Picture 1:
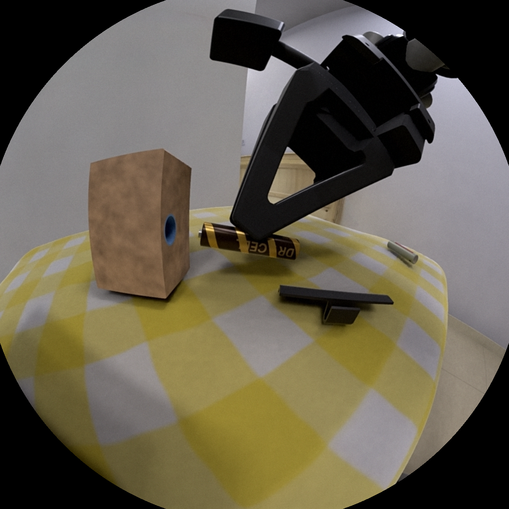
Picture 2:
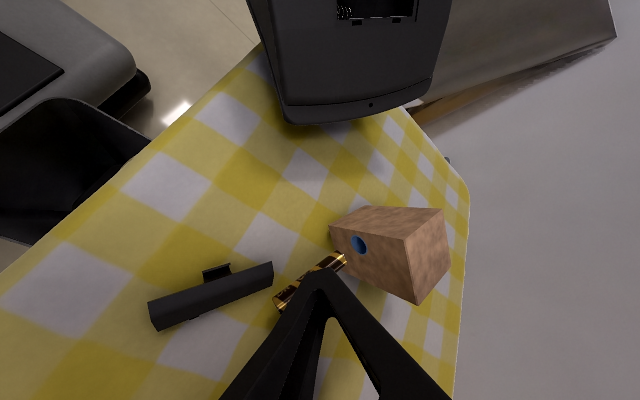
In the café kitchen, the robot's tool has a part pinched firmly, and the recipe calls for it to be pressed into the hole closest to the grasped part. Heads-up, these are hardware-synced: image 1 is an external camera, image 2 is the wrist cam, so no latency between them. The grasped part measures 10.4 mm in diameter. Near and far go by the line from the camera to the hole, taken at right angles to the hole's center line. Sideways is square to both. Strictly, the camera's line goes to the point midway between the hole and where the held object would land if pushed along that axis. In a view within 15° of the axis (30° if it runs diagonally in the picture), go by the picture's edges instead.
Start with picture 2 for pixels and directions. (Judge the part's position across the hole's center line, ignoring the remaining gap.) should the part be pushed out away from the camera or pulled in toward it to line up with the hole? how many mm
pulled in toward the camera, 2 mm
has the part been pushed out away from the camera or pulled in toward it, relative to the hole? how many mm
pushed out away from the camera, 2 mm
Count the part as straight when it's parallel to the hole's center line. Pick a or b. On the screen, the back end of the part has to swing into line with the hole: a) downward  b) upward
b
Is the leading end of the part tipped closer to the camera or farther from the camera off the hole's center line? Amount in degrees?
13° closer
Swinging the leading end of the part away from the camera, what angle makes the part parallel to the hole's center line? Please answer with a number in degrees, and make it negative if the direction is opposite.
+13
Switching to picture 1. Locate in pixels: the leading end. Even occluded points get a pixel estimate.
[198, 233]
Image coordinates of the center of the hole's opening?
[170, 229]
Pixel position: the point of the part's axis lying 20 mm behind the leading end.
[245, 240]
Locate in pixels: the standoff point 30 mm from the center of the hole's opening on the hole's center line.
[240, 231]
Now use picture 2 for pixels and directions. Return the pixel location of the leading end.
[343, 255]
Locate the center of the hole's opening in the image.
[358, 245]
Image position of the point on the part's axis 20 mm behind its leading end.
[315, 277]
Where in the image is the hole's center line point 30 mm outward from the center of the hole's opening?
[321, 270]
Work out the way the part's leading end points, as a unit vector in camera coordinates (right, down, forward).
[0.79, -0.49, 0.36]
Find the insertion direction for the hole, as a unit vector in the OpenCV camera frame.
[0.78, -0.33, 0.54]
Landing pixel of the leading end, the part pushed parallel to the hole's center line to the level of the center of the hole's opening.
[357, 245]
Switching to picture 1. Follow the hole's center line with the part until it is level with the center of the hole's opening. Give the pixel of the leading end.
[171, 232]
